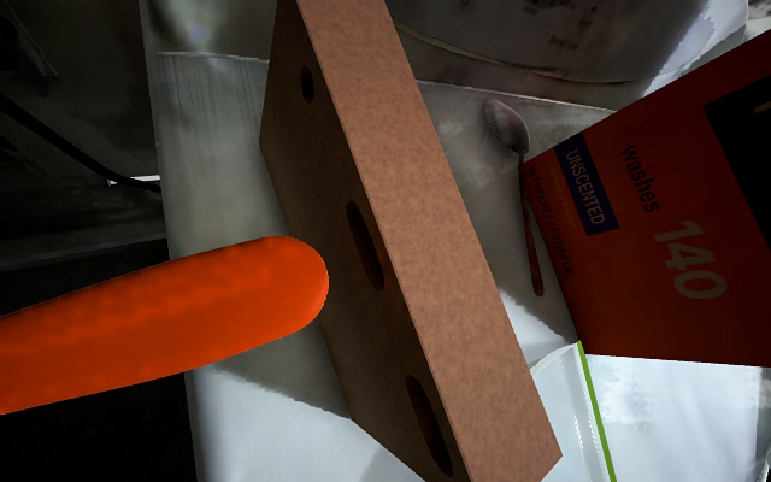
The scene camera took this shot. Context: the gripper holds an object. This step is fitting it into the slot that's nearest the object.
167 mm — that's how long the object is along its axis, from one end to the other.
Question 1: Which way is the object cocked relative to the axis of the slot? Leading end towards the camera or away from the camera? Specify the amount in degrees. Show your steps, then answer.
If it were straight, the object would be seen about 73° from end-on
It's seen about 79° from end-on
Its tail end leans 79 - 73 = 6° away from the camera, so its leading end points towards the camera
Answer: towards, 6°
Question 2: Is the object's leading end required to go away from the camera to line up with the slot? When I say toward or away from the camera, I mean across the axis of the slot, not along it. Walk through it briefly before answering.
Leading end at (325, 269), slot at (364, 245)
Gap along the axis ≈ 13.7 mm
Pushed straight in, it lands at (373, 253)
Its miss has a component of 6.6 px towards the camera
Scale that way ≈ 1.63 px/mm
Offset = 6.6 / 1.63 = 4.0 mm
Answer: yes
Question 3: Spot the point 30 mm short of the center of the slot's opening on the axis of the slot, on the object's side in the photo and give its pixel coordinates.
(249, 281)
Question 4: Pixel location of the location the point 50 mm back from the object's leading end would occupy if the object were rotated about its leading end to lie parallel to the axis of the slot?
(29, 366)
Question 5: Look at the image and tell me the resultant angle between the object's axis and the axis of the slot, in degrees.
7°
